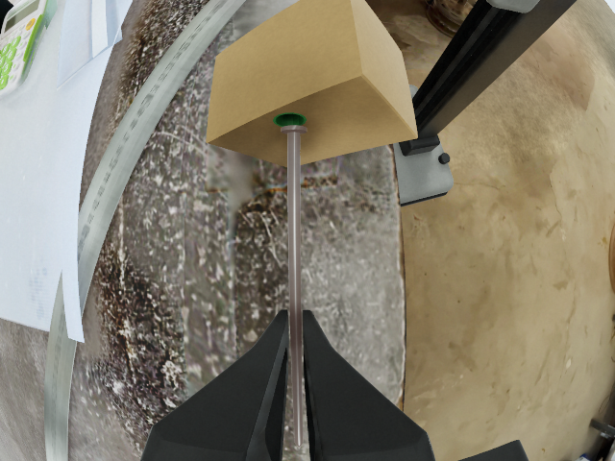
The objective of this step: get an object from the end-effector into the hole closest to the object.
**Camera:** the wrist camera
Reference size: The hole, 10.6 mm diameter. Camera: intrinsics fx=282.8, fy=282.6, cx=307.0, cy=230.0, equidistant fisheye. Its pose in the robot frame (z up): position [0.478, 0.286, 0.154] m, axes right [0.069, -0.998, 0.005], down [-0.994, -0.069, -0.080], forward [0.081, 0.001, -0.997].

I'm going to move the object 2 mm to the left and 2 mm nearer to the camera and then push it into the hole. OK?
No. Tilt the object's rear end 13° nearer to the camera, pivoting on its leading end. Then make that move, and slide it straight in.

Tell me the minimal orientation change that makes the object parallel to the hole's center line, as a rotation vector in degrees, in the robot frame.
[-1, 13, 1]

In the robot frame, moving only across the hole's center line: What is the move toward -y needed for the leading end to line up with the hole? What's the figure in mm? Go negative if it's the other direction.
-1

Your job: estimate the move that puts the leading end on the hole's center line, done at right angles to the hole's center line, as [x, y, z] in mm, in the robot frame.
[-0.1, 1.4, 1.9]

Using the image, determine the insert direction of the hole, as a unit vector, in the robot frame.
[1.00, 0.10, 0.00]
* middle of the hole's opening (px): [289, 120]
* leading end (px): [293, 125]
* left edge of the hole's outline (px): [275, 120]
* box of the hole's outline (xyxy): [275, 113, 303, 126]
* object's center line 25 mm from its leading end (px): [294, 192]
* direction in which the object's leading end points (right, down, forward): [0.00, -0.99, -0.14]
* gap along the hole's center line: 1 mm
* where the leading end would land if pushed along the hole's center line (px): [293, 122]
